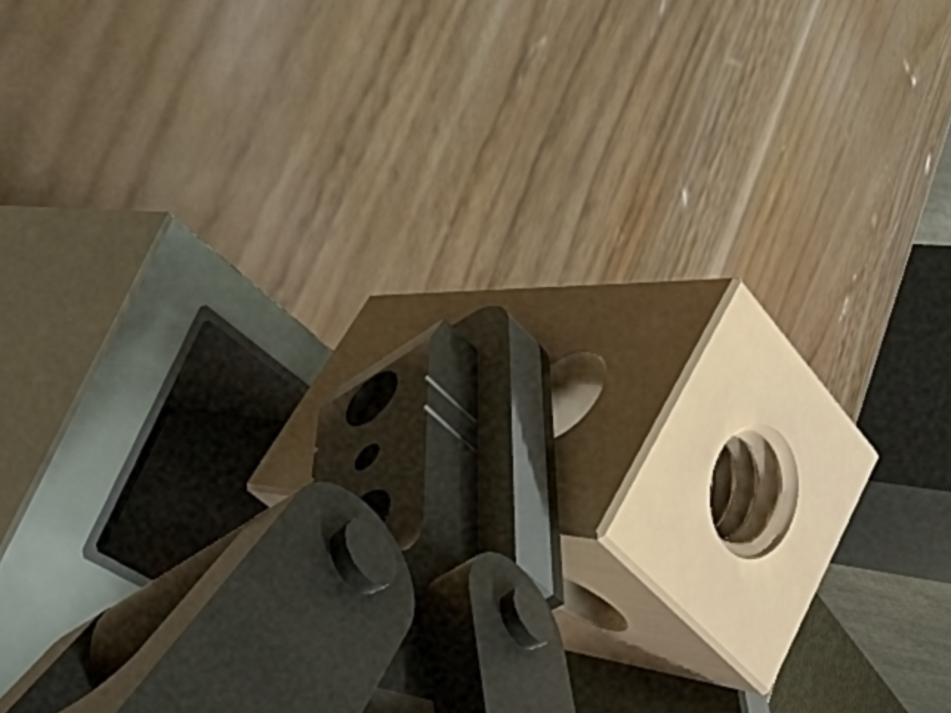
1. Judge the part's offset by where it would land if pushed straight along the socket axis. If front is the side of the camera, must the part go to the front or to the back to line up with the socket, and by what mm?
To the front, 12.9 mm.
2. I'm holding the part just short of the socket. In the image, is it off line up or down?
up
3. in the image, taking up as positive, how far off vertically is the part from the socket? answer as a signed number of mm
+6.8 mm
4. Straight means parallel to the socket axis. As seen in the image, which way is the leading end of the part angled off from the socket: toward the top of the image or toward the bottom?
bottom
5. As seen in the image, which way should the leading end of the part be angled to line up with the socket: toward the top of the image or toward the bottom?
top
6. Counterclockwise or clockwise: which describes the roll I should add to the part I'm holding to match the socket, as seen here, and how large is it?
Counterclockwise, 8°.
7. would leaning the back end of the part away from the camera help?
yes
